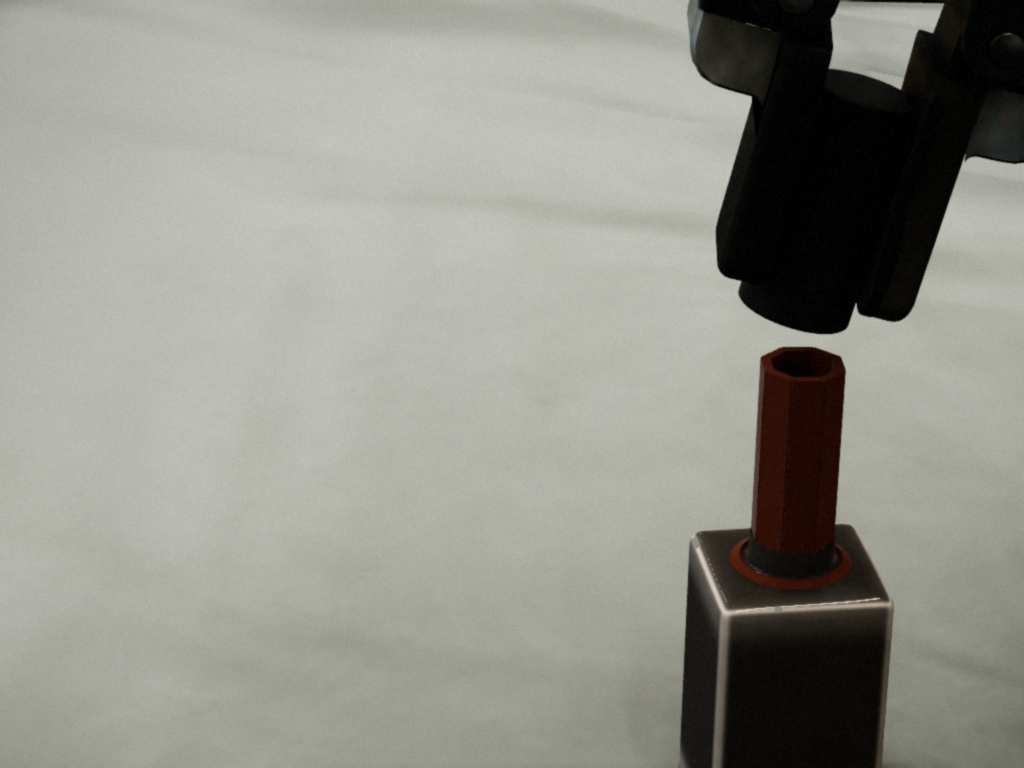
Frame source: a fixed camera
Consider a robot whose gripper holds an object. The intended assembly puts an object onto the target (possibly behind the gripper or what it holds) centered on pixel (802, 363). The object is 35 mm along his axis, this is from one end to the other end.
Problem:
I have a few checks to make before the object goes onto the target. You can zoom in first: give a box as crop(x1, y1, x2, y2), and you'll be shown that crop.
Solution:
crop(550, 0, 1000, 450)
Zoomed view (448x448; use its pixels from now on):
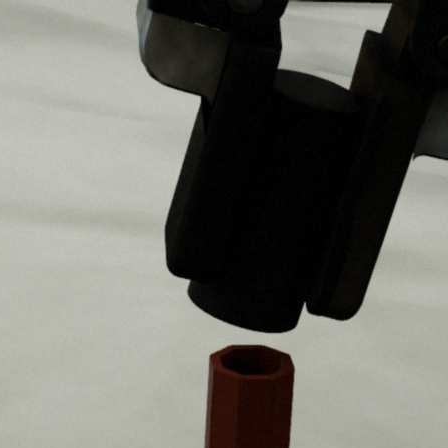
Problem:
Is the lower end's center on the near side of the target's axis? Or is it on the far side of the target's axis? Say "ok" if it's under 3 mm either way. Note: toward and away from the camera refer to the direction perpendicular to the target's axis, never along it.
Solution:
far side
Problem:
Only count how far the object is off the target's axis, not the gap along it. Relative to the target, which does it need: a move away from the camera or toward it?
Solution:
toward
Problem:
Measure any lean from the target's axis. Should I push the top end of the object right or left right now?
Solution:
Left
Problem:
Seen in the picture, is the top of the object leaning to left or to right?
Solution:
right
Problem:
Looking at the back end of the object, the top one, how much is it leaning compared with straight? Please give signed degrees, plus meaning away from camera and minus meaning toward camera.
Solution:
+4°
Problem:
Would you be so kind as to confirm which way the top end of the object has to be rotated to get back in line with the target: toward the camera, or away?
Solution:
Toward
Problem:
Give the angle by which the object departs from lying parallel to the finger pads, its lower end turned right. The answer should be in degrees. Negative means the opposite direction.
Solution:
-1
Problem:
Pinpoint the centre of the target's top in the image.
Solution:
(251, 362)
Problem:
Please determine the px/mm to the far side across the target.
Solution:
2.8
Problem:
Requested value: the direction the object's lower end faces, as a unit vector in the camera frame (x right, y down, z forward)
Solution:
[-0.26, 0.89, 0.38]
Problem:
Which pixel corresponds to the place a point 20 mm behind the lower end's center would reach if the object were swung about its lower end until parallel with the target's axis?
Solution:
(249, 181)
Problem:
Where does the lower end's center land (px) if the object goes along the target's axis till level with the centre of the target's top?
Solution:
(239, 349)
